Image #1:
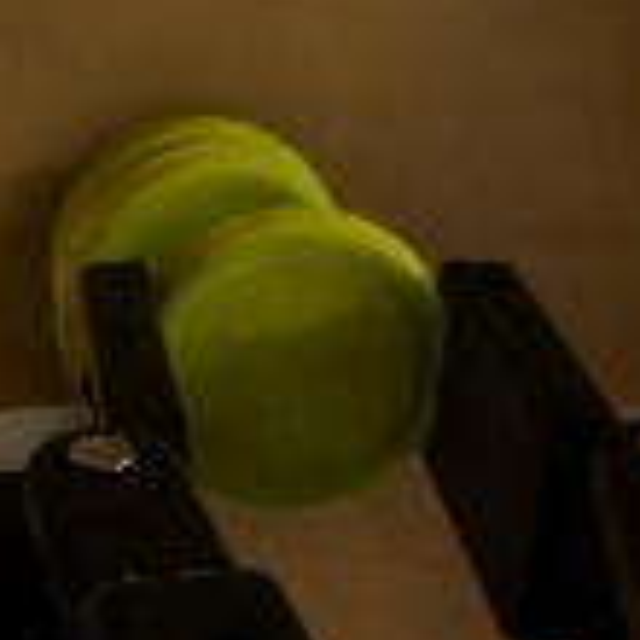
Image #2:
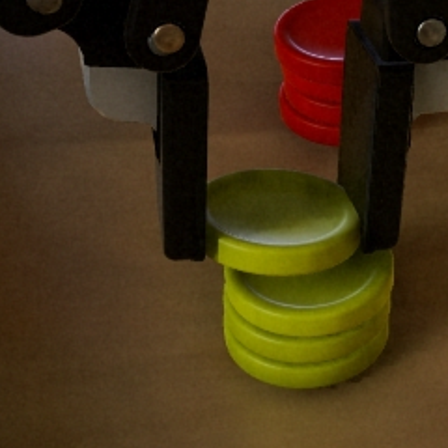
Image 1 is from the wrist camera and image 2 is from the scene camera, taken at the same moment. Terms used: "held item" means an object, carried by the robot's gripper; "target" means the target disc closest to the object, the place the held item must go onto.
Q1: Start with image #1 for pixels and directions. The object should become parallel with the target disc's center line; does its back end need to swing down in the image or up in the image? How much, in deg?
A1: up, 8°
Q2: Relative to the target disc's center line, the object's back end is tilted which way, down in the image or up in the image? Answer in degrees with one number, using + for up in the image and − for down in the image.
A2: -8
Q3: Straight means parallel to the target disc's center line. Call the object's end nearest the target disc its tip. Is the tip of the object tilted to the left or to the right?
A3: The tip is tilted to the right.
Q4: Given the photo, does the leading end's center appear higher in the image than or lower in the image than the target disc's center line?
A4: lower
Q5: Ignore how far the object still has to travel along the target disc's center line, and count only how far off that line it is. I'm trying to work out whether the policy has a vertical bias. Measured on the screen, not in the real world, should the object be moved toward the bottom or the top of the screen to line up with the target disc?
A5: Top
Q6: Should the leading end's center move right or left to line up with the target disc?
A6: left
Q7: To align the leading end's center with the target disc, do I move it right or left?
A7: left
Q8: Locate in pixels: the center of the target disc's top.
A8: x=216, y=316
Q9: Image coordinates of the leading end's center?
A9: x=285, y=350
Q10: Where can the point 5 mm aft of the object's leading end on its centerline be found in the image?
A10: x=292, y=373
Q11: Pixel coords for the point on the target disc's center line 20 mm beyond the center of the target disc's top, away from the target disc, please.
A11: x=272, y=383
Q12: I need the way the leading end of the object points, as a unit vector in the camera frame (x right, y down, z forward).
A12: [-0.04, -0.48, 0.88]
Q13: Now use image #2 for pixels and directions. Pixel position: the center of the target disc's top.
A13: x=309, y=259
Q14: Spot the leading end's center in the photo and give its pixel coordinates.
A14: x=275, y=233
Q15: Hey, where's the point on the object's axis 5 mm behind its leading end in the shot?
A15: x=276, y=209
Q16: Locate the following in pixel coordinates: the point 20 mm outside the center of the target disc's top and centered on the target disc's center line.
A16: x=302, y=173
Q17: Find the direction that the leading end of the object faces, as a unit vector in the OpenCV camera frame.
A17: [-0.11, 0.84, 0.53]
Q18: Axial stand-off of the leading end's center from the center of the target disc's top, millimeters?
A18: 5.9 mm
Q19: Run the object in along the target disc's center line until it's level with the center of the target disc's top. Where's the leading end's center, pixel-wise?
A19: x=277, y=257
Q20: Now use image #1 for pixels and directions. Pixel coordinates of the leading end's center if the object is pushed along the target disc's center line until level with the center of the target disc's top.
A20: x=268, y=331
